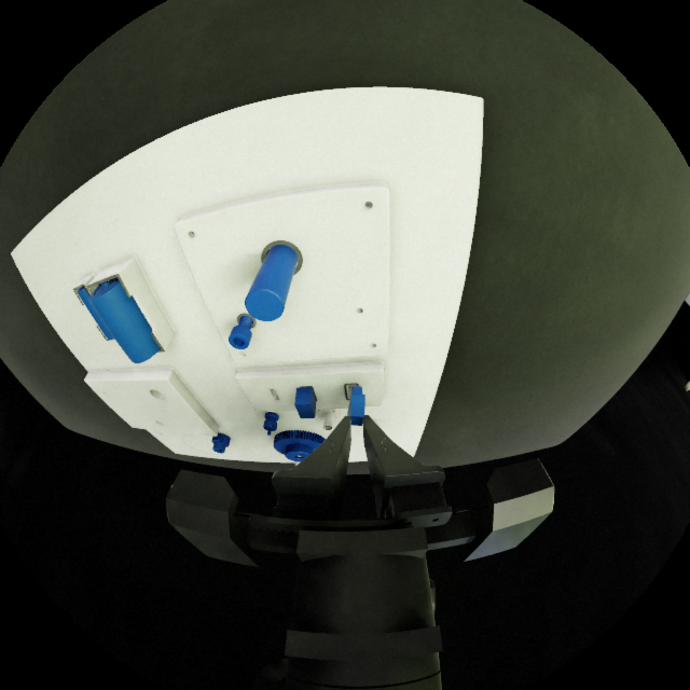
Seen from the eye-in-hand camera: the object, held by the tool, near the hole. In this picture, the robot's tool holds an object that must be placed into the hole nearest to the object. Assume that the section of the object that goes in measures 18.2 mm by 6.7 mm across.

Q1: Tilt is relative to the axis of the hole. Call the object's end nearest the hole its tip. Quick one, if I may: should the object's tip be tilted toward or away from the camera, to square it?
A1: Toward

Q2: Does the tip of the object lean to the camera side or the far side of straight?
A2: It leans to the far side, by 12°.

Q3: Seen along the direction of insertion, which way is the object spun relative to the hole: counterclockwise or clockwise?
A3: It's spun clockwise.

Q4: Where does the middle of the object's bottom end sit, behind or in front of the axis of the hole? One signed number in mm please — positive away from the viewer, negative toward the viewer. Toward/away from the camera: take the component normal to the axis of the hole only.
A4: -10

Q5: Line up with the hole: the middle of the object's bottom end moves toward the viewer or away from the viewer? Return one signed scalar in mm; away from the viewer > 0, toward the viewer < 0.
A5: 10

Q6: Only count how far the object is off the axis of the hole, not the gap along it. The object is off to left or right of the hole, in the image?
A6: Right
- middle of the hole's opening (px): (352, 392)
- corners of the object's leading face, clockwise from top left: (352, 385), (362, 386), (358, 403), (349, 403)
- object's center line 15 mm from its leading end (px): (356, 409)
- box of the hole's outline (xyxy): [346, 384, 357, 399]
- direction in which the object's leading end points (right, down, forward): [0.00, -0.54, 0.84]
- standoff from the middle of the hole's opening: 10 mm
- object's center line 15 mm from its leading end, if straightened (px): (356, 412)
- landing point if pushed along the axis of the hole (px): (355, 384)
